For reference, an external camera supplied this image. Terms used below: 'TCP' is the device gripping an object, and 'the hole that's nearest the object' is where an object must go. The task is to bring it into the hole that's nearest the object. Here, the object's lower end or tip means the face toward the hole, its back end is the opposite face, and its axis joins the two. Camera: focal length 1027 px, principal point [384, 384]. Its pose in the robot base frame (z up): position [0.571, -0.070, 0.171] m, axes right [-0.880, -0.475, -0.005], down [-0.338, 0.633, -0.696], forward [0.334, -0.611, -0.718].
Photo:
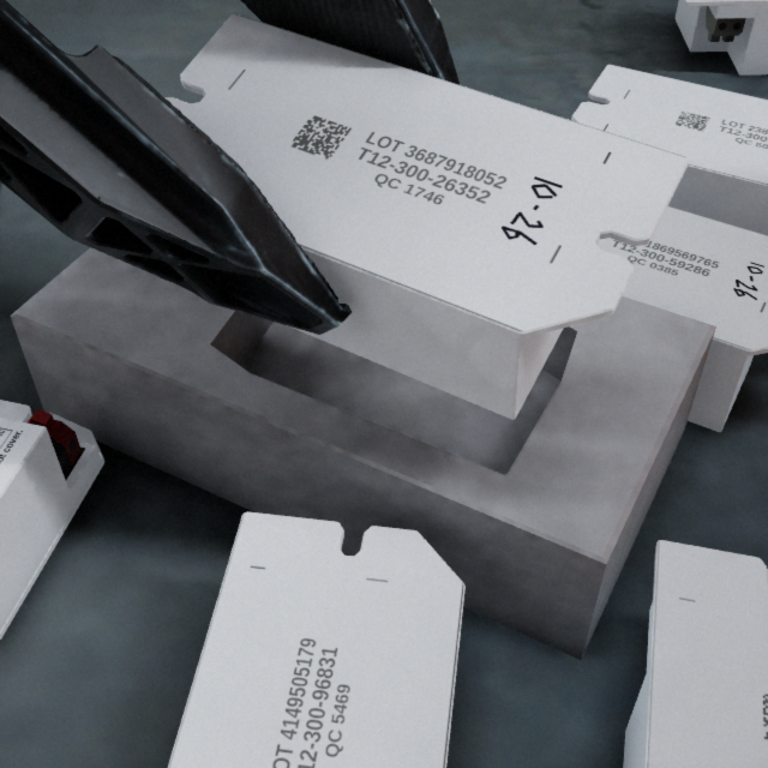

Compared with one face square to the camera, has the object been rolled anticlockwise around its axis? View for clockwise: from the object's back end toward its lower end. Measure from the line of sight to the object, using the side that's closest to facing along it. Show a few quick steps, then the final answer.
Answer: Across its lower end, its midline runs from [248, 207] to [563, 328]
Square to the camera, that would run from [221, 283] to [576, 245]
So it's rolled about 33° clockwise
Answer: No
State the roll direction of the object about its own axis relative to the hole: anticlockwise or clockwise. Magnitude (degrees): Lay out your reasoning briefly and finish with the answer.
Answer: Across its lower end, its midline runs from [248, 207] to [563, 328]
Matched to the hole, that would run from [247, 208] to [564, 327]
So it's rolled about 0°
Answer: 0 degrees
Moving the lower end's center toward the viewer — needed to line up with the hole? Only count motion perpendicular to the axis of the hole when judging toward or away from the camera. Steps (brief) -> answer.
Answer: Lower end at [397, 265], hole at [394, 336]
Gap along the axis ≈ 24.2 mm
Pushed straight in, it lands at [397, 362]
Its miss has a component of 25.7 px toward the viewer
Scale that way ≈ 3.55 px/mm
Offset = 25.7 / 3.55 = 7.2 mm
Answer: No
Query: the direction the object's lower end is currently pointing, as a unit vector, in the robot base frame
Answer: [0.05, -0.24, -0.97]
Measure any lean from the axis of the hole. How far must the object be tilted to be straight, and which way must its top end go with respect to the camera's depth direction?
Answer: 13 degrees, top end away from the camera
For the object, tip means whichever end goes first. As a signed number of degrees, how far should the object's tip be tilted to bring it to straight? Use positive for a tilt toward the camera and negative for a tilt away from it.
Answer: +13°
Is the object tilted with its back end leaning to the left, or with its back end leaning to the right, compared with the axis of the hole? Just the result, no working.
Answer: Left
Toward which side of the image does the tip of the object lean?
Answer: Right
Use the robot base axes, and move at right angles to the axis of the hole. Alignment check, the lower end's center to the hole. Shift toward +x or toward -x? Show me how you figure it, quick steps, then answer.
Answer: Move to the right ≈ -0.5 mm, along [-0.89, -0.47, 0.00]
Move away from the viewer ≈ 7.3 mm, along [0.47, -0.89, 0.00]
x: -0.5 × -0.89 + 7.3 × 0.47 = 3.9 mm
Answer: +x
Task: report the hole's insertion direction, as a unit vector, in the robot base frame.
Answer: [0.00, 0.00, -1.00]
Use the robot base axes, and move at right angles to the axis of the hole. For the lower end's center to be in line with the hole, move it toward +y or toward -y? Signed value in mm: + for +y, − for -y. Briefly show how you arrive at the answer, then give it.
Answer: Move to the right ≈ -0.5 mm, along [-0.89, -0.47, 0.00]
Move away from the viewer ≈ 7.3 mm, along [0.47, -0.89, 0.00]
y: -0.5 × -0.47 + 7.3 × -0.89 = -6.3 mm
Answer: -6.3
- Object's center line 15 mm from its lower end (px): [392, 209]
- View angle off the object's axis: 37 degrees
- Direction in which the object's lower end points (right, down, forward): [0.07, 0.51, 0.86]
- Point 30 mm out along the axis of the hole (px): [395, 213]
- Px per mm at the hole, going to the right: 5.0
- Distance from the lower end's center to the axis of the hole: 7.3 mm
